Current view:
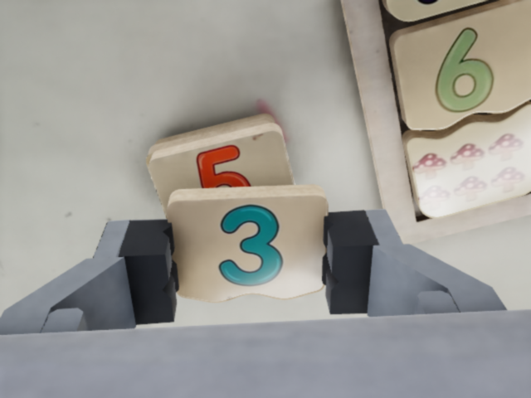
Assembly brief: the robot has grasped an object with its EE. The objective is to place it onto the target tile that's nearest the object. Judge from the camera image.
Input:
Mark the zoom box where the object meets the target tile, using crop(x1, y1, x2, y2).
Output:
crop(90, 60, 390, 360)
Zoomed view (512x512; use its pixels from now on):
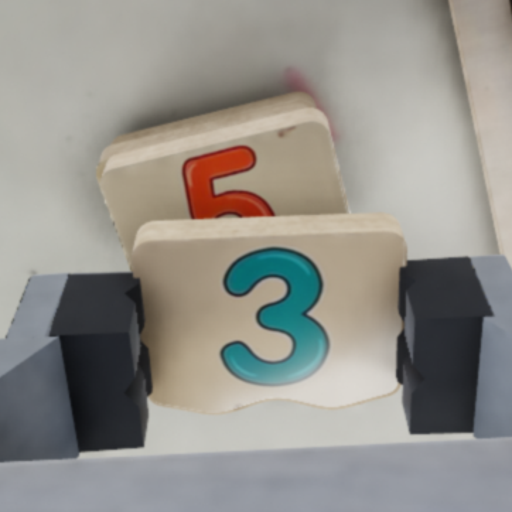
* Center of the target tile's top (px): [234, 227]
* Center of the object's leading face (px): [271, 306]
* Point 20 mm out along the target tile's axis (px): [230, 296]
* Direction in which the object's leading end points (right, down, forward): [-0.05, -0.47, 0.88]
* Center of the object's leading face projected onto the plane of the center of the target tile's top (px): [270, 241]
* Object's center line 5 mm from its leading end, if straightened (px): [272, 326]
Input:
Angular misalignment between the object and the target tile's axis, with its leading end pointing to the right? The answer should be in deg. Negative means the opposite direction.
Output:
-1
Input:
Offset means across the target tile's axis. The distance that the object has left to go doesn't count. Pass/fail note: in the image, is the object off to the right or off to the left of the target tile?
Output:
Off to the right
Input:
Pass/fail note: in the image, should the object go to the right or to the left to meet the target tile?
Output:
To the left
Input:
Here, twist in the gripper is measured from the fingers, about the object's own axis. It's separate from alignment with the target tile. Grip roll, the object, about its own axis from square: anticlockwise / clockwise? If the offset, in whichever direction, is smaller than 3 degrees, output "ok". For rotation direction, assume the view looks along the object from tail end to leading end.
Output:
ok
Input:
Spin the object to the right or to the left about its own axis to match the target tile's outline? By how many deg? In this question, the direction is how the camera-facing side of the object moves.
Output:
13 degrees left
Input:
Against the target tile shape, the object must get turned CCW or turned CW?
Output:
CCW
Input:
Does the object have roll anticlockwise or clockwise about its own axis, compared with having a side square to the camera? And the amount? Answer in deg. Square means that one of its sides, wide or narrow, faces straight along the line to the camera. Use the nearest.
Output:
0 degrees
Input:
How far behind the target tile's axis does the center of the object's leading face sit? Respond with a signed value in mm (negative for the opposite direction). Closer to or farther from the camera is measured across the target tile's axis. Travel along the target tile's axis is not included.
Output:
2.5
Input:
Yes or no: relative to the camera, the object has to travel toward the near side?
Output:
Yes
